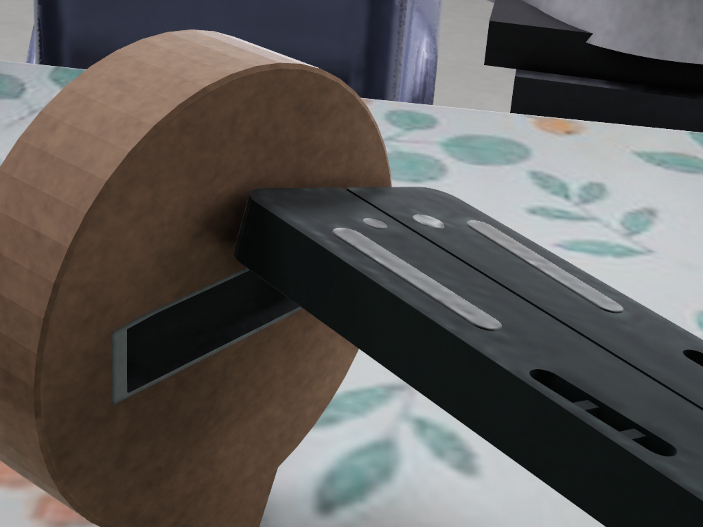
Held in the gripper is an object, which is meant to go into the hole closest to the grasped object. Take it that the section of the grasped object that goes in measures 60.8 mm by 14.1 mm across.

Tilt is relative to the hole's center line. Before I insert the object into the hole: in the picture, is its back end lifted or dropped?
Dropped
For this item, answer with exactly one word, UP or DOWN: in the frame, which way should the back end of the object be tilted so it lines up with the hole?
UP
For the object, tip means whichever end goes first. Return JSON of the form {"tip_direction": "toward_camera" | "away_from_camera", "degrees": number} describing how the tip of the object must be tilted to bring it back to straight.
{"tip_direction": "toward_camera", "degrees": 7}
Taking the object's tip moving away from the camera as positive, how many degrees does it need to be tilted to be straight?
-7°
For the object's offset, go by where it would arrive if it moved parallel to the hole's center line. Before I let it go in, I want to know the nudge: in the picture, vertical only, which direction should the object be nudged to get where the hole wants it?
Down
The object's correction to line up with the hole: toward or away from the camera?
Toward
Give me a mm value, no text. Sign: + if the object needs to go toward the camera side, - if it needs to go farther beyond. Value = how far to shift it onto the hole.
10
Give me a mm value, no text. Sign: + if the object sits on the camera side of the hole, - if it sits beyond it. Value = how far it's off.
-10
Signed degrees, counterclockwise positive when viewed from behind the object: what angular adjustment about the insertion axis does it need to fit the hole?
+13
